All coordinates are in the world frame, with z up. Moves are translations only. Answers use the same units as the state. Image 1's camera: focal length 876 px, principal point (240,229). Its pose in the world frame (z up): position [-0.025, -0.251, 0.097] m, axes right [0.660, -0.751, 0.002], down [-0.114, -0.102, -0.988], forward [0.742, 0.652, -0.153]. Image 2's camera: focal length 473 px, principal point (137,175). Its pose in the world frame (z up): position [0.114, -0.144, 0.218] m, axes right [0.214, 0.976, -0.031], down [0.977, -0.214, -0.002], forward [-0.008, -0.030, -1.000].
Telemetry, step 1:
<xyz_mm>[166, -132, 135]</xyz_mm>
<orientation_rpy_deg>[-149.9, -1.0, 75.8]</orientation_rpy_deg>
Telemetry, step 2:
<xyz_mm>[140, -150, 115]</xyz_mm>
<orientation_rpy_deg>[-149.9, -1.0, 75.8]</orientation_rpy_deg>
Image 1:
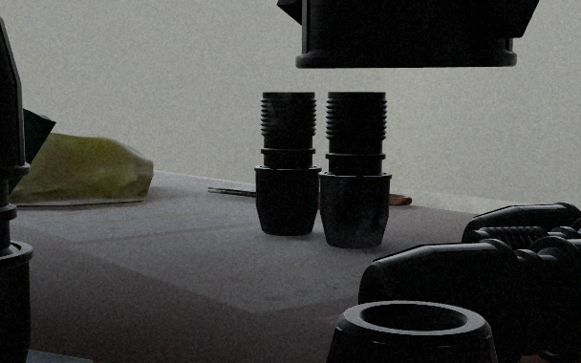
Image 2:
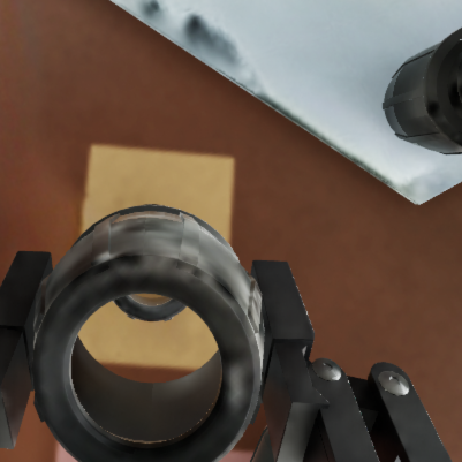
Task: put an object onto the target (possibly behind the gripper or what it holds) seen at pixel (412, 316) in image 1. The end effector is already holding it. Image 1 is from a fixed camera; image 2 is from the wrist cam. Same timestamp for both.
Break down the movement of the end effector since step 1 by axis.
[-26, -18, -20]

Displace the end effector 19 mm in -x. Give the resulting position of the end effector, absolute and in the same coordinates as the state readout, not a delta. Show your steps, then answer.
Now at [140, -150, 115]
Move by [-19, 0, 0]
x: 140 - 19 = 121
y: -150 + 0 = -150
z: 115 + 0 = 115
So: [121, -150, 115]
